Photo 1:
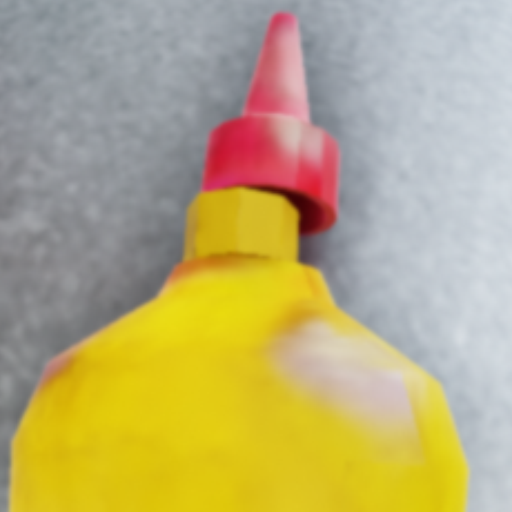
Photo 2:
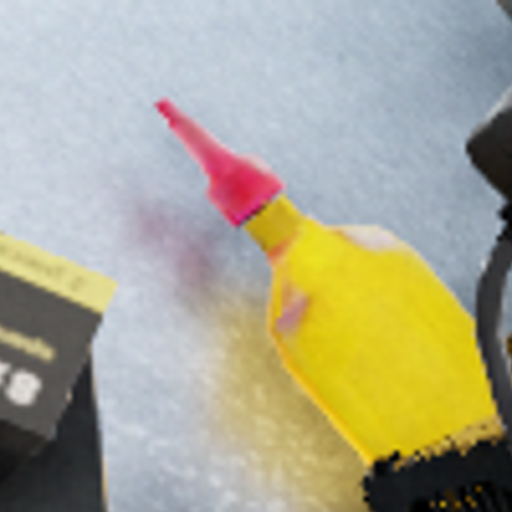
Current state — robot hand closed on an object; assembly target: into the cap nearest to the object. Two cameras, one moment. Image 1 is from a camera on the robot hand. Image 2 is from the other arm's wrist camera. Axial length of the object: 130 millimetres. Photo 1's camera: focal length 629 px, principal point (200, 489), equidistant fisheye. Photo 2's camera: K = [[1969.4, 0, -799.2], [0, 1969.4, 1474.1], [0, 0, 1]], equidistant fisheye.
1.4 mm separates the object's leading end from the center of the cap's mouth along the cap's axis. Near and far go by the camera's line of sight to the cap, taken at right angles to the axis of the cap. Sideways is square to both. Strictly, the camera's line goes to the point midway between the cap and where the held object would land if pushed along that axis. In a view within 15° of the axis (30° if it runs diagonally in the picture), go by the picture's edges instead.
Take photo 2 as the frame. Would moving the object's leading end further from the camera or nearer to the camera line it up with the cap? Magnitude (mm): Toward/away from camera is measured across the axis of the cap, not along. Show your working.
Photo 2: leading end at (262, 210), cap at (260, 206)
Photo 1: leading end at (242, 209), cap at (267, 212)
Let g be the gap along the axis, d the offset away from photo 2's camera, and s the offset to the right in photo 2
s ≈ -0.2 mm
In photo 2 it looks 1.2 mm out along the axis: 1.0 g + 0.06 d = 1.2
In photo 1 it looks -3.5 mm across the axis (right is positive): 0.73 d + 0.68 s = -3.5
Solving: g = 1.5 mm, d = -4.6 mm
Answer: further, 4.6 mm
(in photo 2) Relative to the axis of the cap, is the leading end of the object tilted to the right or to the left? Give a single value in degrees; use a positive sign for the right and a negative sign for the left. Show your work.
Leading end at (262, 210)
50 mm back along its center line: (389, 355)
If it were straight, that would be at (387, 358)
The difference has a component of 3.5 px to the right
At about 3.44 px/mm, that's 3.5 / 3.44 = 1.0 mm
Its tail end leans asin(1.0 / 50) = 1° that way, so its leading end points to the left
Answer: -1
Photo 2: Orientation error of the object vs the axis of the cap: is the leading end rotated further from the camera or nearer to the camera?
nearer
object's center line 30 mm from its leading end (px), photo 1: (230, 423)
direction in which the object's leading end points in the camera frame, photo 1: [0.07, -1.00, -0.05]
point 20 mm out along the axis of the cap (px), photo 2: (310, 264)
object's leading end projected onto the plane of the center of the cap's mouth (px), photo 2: (258, 206)
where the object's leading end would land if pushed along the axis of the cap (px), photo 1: (244, 200)
